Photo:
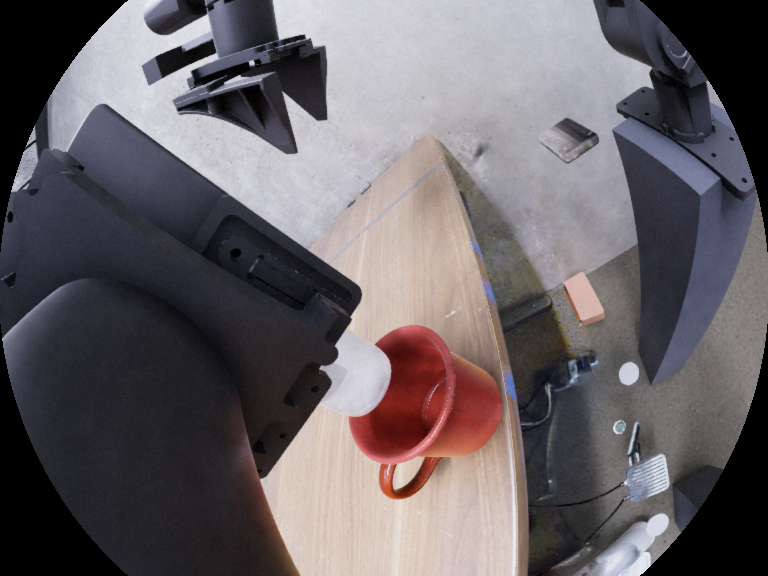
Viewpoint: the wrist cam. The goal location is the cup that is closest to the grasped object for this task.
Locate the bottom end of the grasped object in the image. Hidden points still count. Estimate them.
(371,386)

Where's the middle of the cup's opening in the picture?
(390,391)

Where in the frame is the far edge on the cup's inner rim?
(355,379)

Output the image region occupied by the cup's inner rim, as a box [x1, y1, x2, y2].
[350, 329, 445, 458]

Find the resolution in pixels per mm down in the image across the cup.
1.5

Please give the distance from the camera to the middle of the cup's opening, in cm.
17.3 cm

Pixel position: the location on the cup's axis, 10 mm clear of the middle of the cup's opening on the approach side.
(378,387)

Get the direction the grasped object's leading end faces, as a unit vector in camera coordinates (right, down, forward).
[0.75, 0.55, 0.37]

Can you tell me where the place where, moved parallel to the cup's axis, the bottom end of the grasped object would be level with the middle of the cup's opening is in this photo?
(379,389)

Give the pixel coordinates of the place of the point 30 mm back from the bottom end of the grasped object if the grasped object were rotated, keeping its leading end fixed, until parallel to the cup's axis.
(333,372)

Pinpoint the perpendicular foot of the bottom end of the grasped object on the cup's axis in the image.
(382,388)

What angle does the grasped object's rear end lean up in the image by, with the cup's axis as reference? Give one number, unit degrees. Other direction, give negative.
7

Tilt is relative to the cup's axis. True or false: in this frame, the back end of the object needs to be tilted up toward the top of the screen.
False

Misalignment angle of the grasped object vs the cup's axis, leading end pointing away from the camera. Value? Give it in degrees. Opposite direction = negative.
-6

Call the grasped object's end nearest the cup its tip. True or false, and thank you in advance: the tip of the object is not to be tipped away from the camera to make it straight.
False

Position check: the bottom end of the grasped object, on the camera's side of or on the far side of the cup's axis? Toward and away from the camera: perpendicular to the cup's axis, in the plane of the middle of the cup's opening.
far side

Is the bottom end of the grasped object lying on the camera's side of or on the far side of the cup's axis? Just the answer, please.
far side

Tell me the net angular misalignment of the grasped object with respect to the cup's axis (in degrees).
9°
